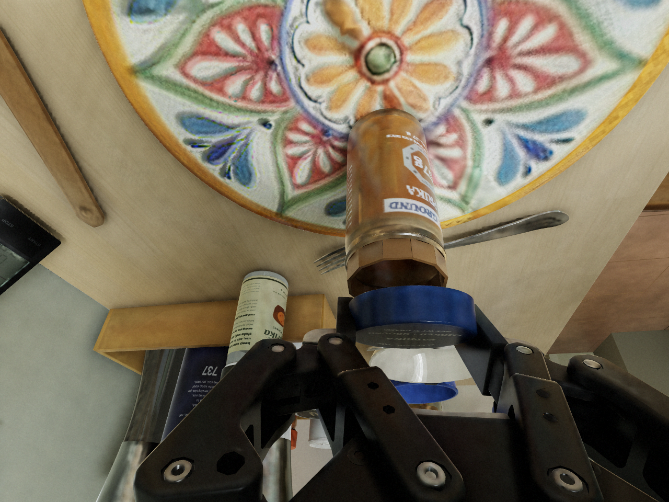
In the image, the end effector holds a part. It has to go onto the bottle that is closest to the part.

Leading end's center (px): (409, 305)
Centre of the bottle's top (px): (396, 286)
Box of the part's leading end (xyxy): [349, 285, 473, 320]
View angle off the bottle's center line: 60°
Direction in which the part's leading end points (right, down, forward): [0.03, -0.91, 0.42]
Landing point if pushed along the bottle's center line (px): (407, 281)
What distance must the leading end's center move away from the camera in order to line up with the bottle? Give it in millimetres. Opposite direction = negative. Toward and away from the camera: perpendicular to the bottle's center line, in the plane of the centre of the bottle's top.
3.8
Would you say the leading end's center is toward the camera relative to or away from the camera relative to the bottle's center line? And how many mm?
3.8 mm toward
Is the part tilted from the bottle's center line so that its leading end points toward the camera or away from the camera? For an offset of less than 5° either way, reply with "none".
Toward
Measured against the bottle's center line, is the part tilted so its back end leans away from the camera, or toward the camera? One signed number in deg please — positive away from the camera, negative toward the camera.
11
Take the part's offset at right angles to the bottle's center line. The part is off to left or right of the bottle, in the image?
Right
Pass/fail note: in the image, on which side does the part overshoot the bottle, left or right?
Right
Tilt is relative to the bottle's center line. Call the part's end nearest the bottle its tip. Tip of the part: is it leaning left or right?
Right.
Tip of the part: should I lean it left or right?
Left.
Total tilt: 11°
